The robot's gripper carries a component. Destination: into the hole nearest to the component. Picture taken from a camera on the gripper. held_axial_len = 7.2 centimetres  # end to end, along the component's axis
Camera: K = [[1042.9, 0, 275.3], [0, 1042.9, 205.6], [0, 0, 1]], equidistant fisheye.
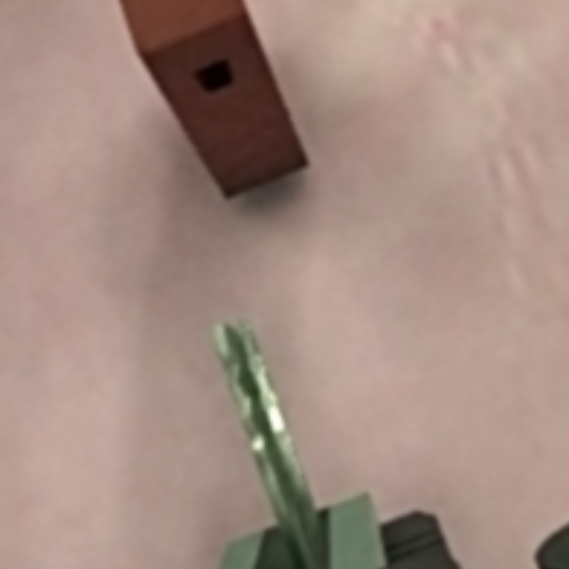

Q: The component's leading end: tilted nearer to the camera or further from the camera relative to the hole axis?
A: Nearer

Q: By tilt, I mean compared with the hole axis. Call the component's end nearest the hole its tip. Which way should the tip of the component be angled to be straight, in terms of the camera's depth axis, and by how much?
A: Away from the camera, 5°

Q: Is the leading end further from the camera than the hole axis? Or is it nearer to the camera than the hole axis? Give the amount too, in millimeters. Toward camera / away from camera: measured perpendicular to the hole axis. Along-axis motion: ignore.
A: 4 mm further

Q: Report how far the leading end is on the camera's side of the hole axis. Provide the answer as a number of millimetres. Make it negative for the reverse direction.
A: -4

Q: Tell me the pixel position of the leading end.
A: [230, 323]

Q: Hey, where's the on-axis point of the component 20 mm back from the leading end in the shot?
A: [280, 461]

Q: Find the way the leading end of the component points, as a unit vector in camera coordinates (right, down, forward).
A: [-0.33, -0.87, 0.35]

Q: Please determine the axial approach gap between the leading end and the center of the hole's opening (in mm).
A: 36

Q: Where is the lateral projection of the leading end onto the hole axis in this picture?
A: [296, 288]

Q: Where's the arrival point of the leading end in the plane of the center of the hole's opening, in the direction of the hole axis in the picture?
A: [158, 112]

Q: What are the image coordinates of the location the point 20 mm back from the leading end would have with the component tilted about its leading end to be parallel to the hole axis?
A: [279, 459]
